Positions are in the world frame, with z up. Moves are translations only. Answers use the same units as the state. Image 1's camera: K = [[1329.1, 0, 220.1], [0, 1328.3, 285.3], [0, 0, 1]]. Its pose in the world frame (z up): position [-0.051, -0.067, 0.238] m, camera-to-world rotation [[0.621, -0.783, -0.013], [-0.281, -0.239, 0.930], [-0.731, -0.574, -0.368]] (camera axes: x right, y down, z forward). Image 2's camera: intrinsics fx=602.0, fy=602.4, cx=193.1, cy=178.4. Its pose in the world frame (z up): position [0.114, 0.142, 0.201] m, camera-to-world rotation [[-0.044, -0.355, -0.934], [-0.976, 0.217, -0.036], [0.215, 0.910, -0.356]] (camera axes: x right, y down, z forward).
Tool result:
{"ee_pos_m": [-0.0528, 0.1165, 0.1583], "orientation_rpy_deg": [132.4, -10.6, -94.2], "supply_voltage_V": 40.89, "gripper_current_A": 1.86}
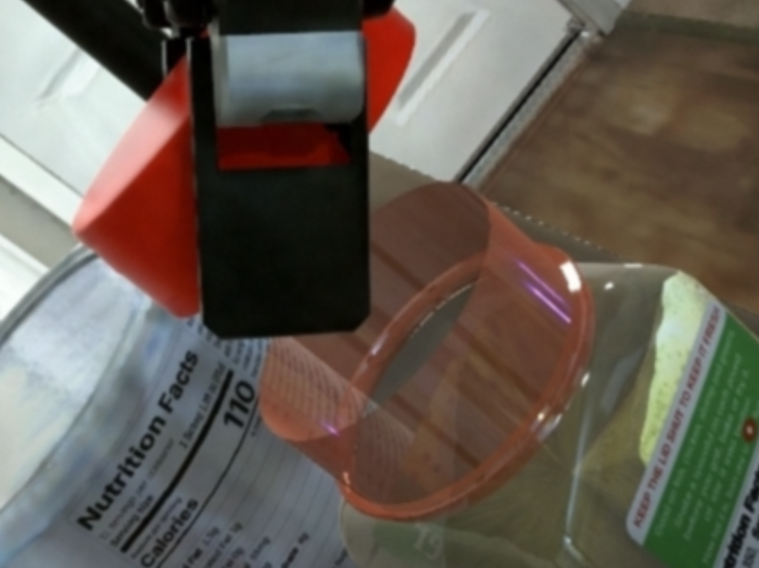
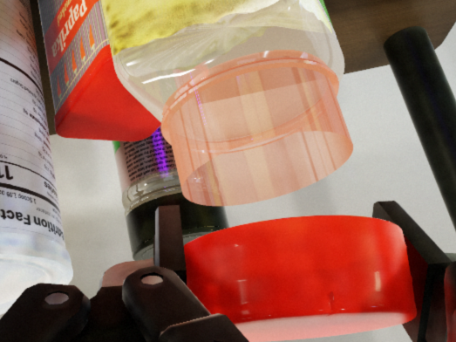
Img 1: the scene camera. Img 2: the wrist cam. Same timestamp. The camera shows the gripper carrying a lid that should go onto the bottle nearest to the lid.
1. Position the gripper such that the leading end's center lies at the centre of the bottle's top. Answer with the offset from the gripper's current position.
[-0.0084, -0.0017, -0.0418]
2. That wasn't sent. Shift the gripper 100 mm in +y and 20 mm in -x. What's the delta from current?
[-0.0200, 0.1000, 0.0000]
